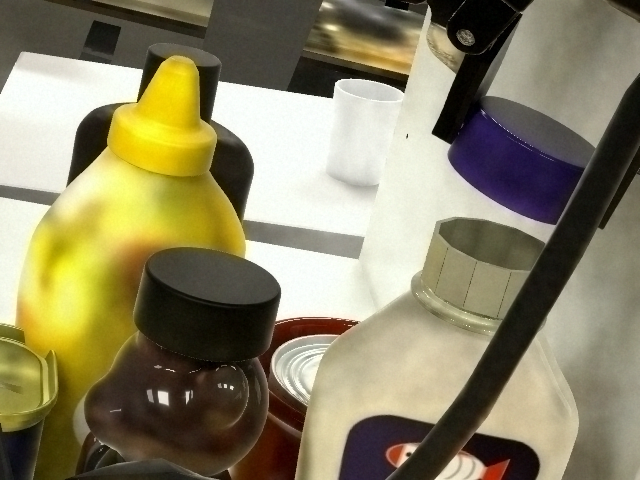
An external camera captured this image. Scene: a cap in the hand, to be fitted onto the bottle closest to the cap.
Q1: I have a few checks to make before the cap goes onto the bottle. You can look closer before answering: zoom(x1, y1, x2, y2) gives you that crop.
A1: zoom(380, 40, 640, 300)
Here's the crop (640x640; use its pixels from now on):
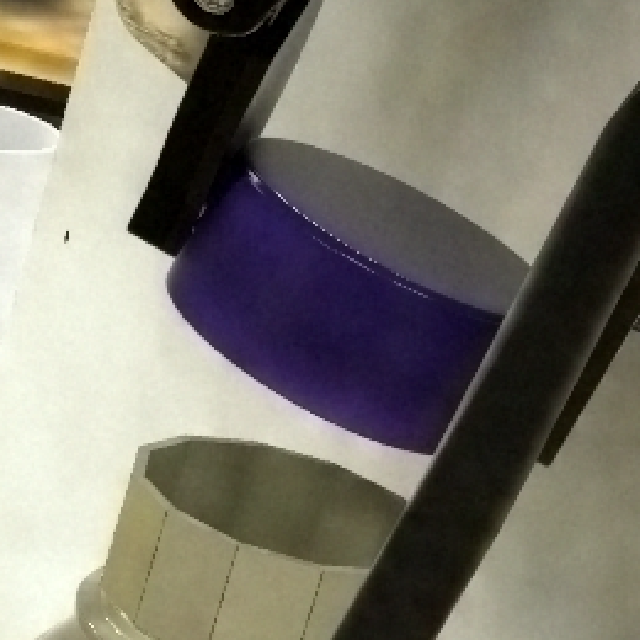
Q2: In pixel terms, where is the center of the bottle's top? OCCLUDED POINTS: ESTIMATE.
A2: [287, 502]
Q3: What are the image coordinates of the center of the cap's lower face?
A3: [327, 362]
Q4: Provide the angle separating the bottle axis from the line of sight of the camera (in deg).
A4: 71
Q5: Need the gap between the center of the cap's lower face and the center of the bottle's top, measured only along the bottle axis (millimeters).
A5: 15.6
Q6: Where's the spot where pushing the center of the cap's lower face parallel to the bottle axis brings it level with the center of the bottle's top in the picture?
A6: [289, 488]
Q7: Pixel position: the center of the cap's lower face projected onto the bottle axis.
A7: [326, 374]
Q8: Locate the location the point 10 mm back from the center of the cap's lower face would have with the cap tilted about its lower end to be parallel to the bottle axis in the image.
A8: [353, 279]
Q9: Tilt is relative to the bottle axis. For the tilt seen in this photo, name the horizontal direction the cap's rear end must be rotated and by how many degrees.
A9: Left, 11°
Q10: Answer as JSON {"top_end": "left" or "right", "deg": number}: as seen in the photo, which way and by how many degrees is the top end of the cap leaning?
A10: {"top_end": "right", "deg": 11}
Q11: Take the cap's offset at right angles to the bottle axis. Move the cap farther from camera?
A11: No
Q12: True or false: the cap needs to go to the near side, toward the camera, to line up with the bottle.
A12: True
